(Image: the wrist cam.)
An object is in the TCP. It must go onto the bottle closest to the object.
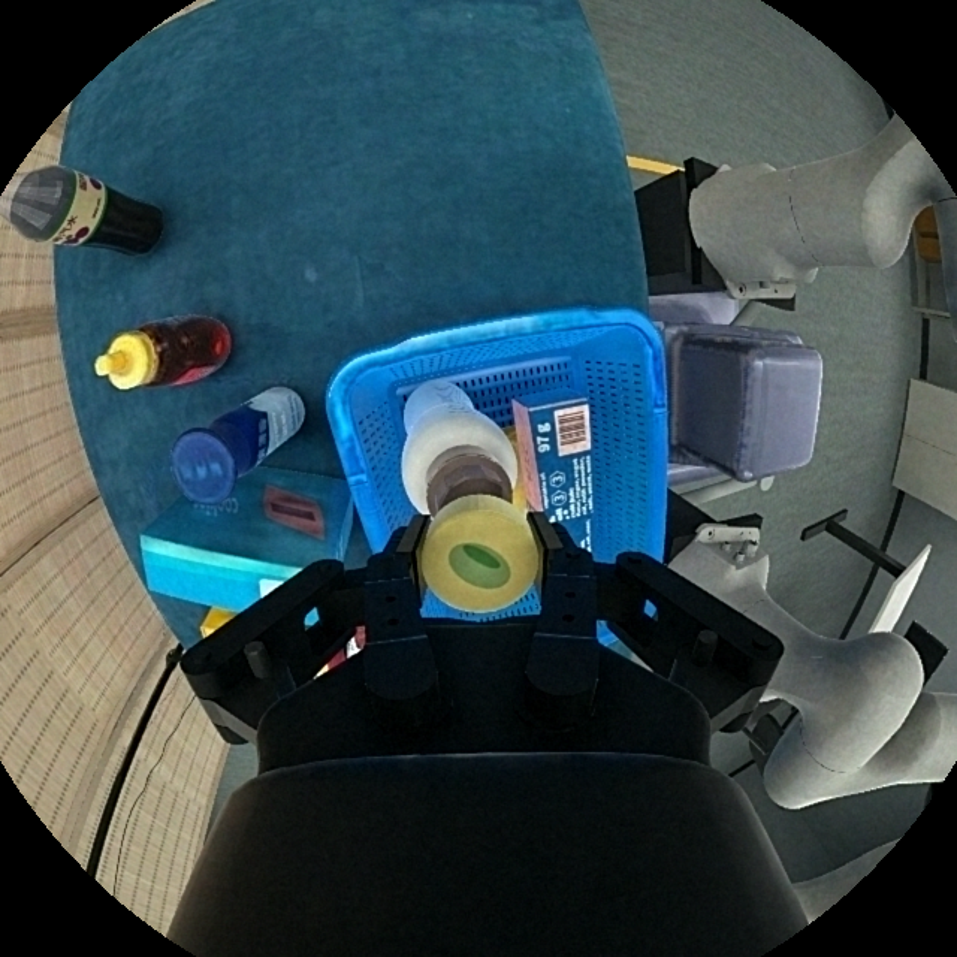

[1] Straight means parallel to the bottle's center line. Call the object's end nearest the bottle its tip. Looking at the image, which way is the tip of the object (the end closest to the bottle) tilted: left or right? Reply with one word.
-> right
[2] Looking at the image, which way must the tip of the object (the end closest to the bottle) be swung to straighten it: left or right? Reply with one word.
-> left
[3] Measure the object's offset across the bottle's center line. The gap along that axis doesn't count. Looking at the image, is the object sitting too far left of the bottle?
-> Yes
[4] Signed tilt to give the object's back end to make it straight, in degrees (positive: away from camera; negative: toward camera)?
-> +8°
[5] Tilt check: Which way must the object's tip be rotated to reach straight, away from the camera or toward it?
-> The tip must be rotated 8° toward the camera.
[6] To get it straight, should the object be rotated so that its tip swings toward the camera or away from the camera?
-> Toward the camera
